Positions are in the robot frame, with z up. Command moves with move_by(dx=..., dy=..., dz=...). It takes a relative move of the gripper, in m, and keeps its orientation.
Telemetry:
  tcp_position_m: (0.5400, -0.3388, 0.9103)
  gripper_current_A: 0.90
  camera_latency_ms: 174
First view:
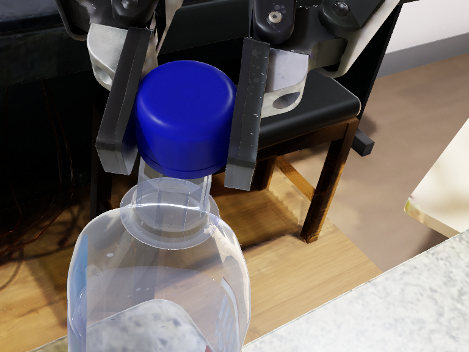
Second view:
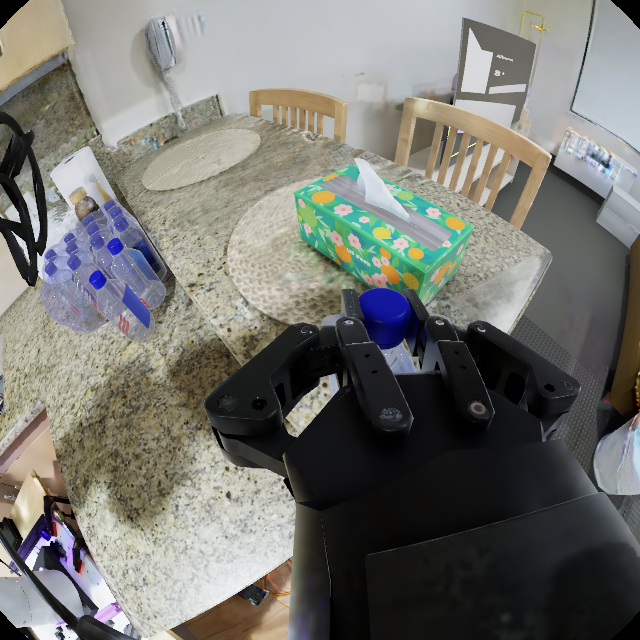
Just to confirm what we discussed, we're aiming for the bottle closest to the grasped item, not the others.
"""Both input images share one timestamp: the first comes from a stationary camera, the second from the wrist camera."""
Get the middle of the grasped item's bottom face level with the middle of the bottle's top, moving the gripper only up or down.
move_by(dx=0.0000, dy=0.0000, dz=-0.0116)
